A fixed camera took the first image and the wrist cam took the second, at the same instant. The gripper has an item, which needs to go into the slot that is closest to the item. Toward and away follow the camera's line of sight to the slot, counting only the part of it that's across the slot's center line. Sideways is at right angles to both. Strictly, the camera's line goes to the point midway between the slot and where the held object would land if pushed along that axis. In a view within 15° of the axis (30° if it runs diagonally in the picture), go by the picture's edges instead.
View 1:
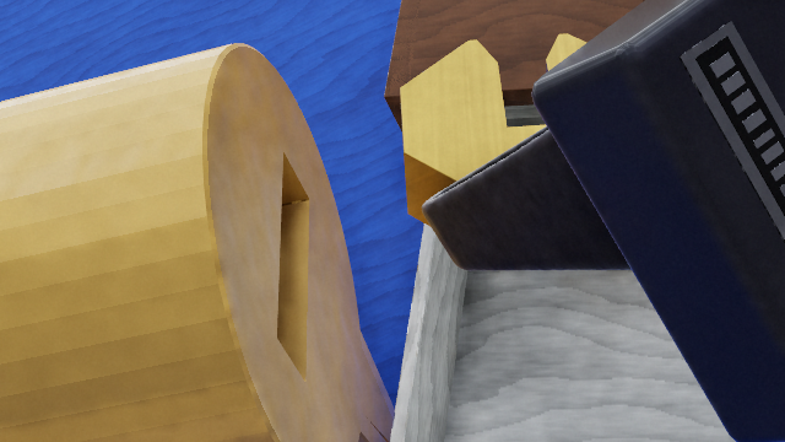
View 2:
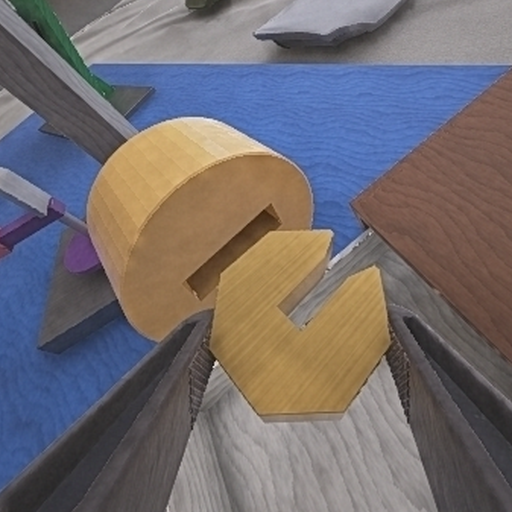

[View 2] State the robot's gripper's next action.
Swing the item's tail end 14° nearer to the camera, pivoting on its leading end. Roll it 8° anticlockwise, as seen from its tail end. Move the item 25 mm further from the camera. Then push it straight in.
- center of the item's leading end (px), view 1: (403, 150)
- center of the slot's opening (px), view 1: (294, 263)
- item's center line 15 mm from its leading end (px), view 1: (489, 144)
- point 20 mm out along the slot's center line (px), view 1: (394, 242)
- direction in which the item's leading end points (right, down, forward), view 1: [-1.00, 0.07, 0.02]
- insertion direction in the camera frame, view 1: [-0.95, 0.21, 0.21]
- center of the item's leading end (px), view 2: (249, 262)
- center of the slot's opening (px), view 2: (236, 250)
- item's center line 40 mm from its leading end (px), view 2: (353, 368)
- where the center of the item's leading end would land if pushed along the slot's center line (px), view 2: (204, 216)
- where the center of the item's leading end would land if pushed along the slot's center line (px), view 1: (244, 186)
